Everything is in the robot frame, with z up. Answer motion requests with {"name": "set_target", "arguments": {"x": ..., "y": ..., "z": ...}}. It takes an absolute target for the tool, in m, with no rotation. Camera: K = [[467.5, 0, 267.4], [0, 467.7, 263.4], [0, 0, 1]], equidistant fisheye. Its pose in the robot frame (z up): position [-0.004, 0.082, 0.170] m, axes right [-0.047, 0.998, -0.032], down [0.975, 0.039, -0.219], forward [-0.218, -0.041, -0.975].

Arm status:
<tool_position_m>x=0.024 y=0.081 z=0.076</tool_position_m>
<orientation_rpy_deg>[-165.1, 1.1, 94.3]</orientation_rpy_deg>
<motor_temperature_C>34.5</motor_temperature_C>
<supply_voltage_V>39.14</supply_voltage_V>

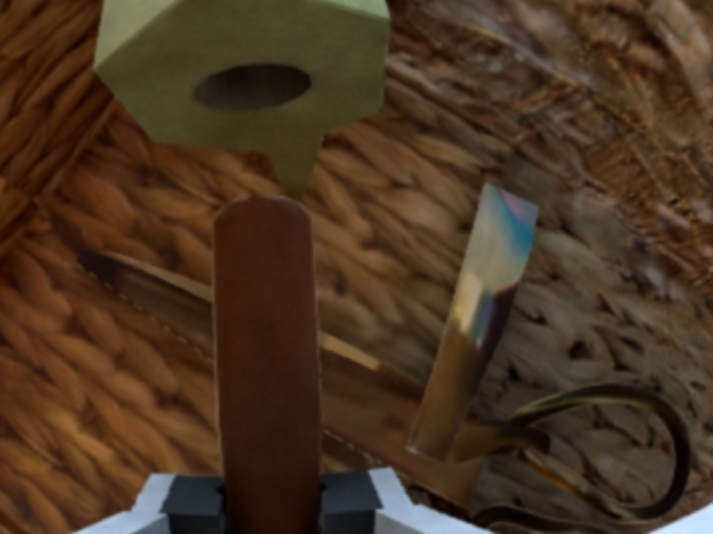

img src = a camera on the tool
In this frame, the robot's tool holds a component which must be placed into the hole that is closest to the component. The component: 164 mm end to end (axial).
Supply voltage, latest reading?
39.14 V

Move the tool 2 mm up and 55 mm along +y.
{"name": "set_target", "arguments": {"x": 0.024, "y": 0.136, "z": 0.078}}

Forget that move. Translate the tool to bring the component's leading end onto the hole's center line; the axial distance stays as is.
{"name": "set_target", "arguments": {"x": 0.024, "y": 0.081, "z": 0.072}}
